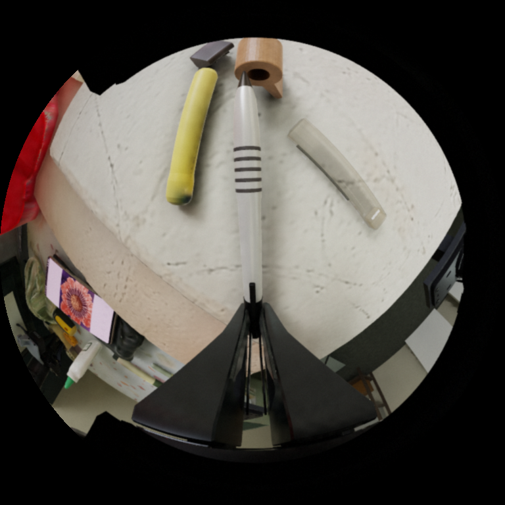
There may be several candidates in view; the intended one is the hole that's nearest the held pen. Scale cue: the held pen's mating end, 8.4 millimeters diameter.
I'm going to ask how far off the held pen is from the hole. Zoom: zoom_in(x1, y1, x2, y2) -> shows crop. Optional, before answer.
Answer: zoom_in(190, 50, 290, 150)
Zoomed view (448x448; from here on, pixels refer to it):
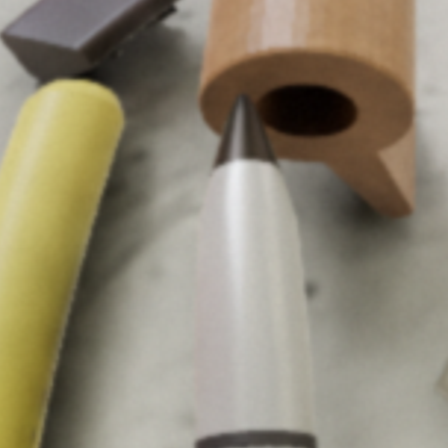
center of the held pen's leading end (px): (243, 94)
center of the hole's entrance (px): (306, 111)
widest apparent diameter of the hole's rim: 103 px
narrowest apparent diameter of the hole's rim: 53 px
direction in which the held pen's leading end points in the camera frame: [-0.03, -0.90, -0.43]
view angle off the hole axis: 52°
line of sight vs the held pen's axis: 56°
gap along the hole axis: 1.6 mm
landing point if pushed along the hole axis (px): (244, 82)
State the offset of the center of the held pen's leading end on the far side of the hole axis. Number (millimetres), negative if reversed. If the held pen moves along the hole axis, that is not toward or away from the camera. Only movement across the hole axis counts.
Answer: -4.6
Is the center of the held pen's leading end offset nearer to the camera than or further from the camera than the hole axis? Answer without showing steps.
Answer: nearer
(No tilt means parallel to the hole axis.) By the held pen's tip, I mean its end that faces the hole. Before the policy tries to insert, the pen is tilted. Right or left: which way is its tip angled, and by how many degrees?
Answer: Left, 5 degrees
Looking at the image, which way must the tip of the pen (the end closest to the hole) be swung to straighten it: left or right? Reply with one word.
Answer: right
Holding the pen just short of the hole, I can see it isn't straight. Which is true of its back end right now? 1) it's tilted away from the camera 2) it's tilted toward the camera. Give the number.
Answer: 1
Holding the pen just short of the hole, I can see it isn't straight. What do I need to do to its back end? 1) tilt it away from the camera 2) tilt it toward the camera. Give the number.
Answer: 2
